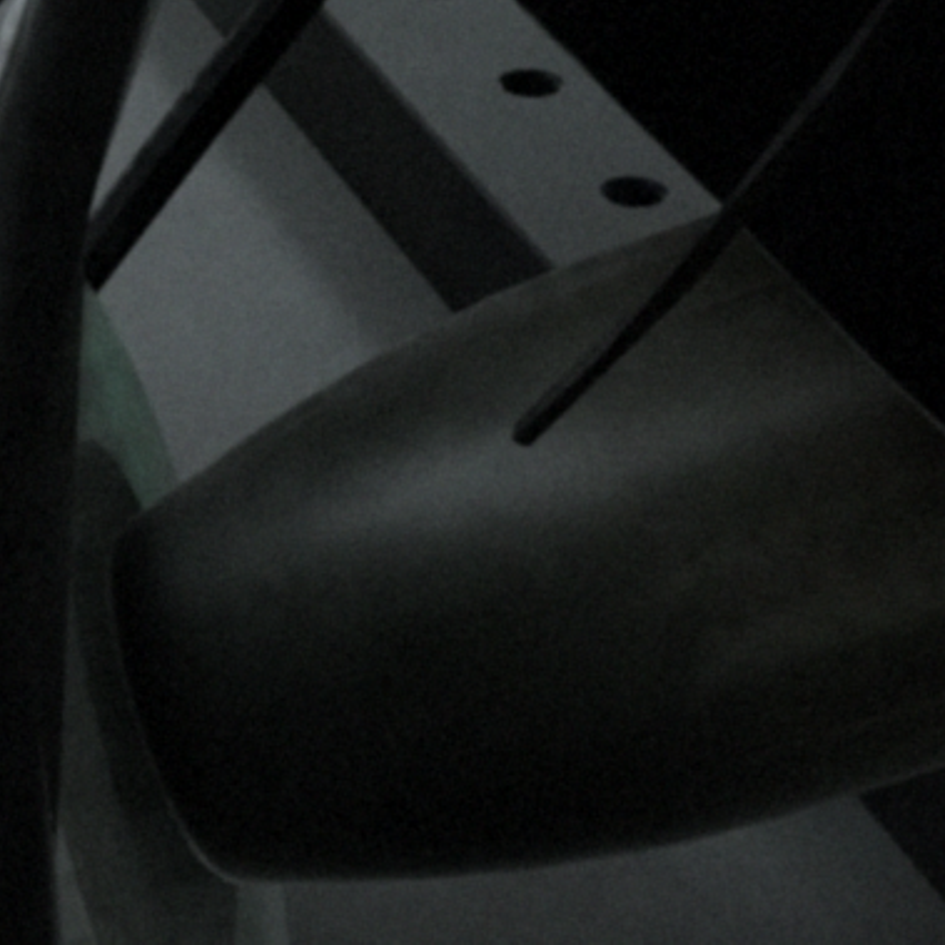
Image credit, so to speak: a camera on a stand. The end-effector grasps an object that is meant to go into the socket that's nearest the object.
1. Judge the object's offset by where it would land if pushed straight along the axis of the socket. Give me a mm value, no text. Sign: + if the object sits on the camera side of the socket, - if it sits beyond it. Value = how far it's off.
2.6

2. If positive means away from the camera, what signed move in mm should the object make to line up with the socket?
+2.6 mm
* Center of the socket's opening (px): (153, 705)
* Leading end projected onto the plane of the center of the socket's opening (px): (147, 714)

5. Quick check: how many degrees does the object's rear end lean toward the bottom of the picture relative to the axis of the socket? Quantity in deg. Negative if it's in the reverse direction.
-4

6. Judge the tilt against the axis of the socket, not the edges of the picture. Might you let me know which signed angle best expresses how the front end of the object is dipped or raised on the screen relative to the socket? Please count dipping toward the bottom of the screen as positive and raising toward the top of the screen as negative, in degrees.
+4°
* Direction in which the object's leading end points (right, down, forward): [-0.94, 0.32, 0.11]
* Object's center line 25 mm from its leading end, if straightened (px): (526, 617)

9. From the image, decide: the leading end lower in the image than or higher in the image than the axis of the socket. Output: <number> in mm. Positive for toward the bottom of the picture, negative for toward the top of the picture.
+0.5
